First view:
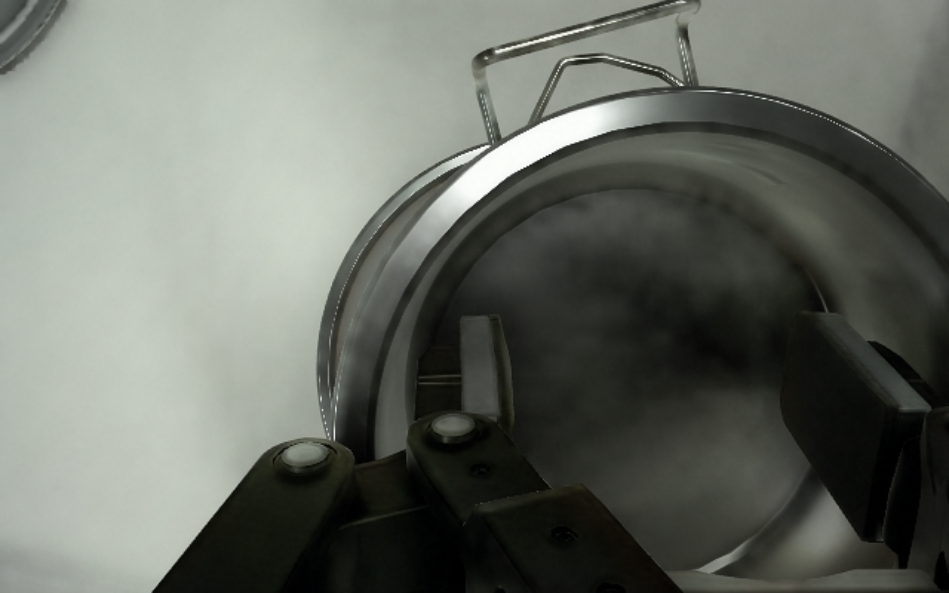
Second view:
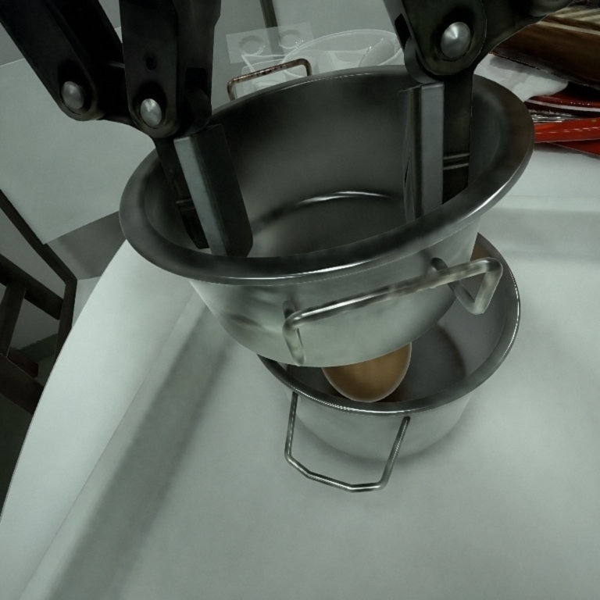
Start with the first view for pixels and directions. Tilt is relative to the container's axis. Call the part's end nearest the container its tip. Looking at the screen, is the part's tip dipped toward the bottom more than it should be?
No
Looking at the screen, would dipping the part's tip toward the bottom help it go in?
Yes
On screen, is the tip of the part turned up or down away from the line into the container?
up
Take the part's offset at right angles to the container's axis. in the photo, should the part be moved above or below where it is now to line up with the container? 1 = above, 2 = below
1
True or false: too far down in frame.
True
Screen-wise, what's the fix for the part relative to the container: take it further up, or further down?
Take it further up on the screen.
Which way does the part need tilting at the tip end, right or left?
Right
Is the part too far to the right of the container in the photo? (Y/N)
Y
